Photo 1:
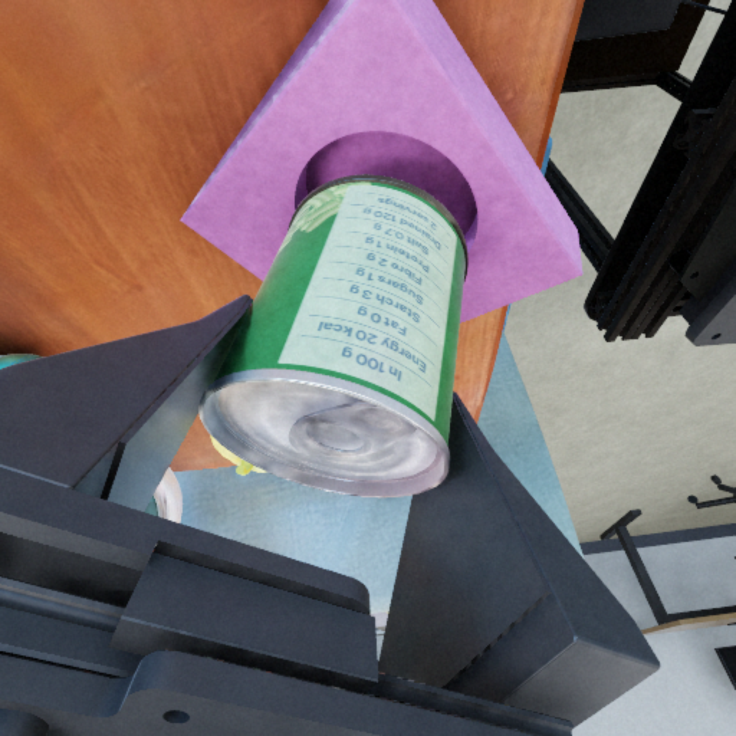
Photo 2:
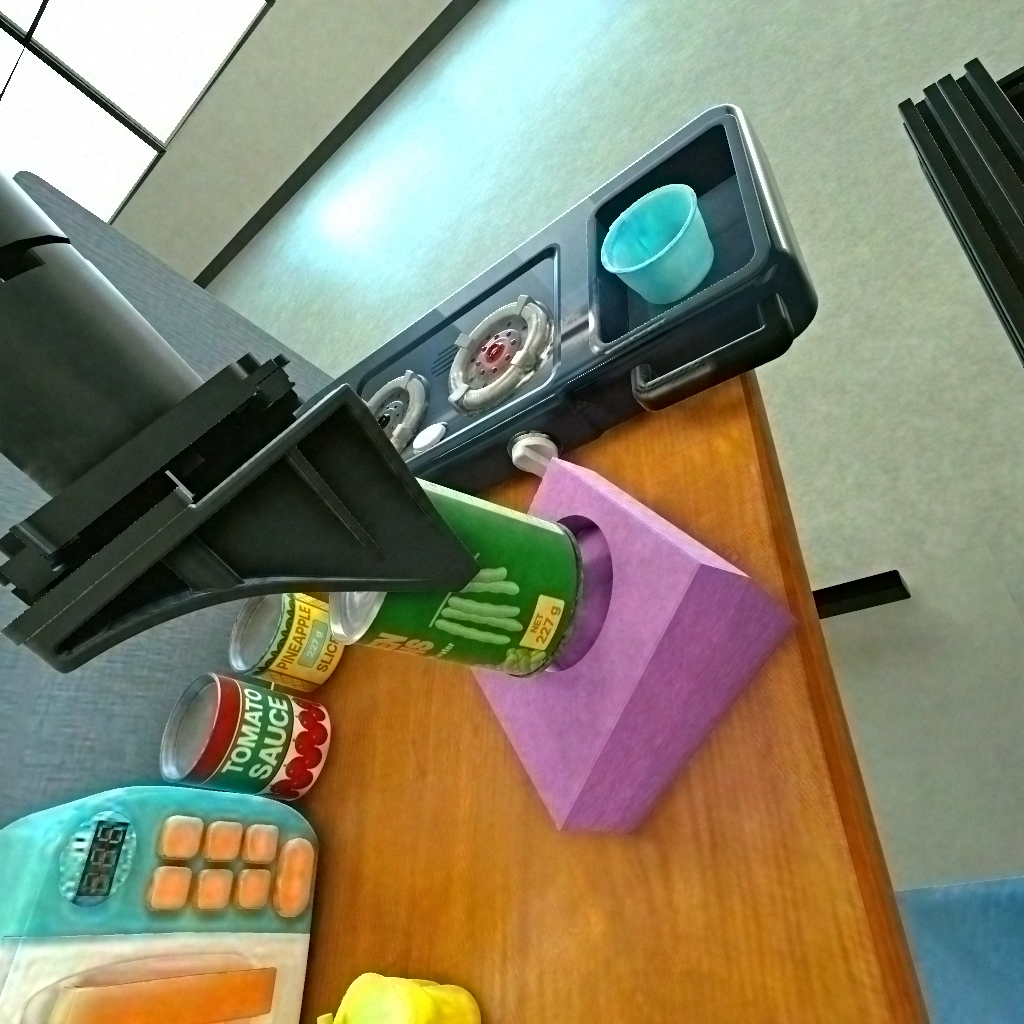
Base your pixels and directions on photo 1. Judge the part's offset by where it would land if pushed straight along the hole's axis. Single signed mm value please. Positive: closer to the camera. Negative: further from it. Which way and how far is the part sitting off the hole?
-5.6
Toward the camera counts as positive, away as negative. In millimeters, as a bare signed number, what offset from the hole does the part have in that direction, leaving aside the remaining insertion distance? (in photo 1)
-5.6
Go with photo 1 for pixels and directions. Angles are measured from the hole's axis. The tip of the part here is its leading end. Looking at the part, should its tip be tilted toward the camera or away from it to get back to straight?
toward
